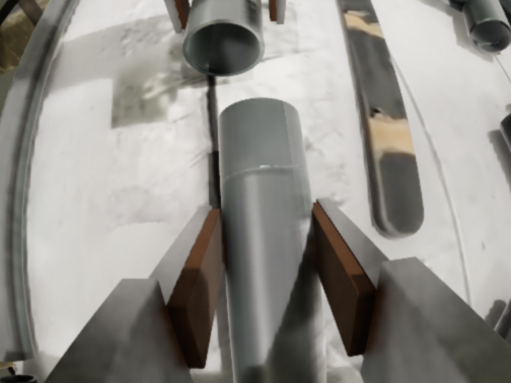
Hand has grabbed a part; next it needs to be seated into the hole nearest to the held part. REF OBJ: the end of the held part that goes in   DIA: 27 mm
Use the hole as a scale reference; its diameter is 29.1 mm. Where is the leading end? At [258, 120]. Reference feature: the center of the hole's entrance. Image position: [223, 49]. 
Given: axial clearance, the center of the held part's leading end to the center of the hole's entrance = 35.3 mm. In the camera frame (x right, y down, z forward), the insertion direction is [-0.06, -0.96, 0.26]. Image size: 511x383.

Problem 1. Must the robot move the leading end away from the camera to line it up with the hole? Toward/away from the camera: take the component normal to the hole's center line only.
Yes

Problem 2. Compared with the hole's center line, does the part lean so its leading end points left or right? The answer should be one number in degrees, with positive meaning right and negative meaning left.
-1

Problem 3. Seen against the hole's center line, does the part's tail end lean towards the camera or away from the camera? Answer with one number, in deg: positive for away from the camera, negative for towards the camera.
1
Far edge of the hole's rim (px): [225, 73]
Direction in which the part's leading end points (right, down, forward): [-0.07, -0.97, 0.25]
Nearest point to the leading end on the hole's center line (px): [221, 123]
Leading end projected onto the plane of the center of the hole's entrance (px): [255, 47]
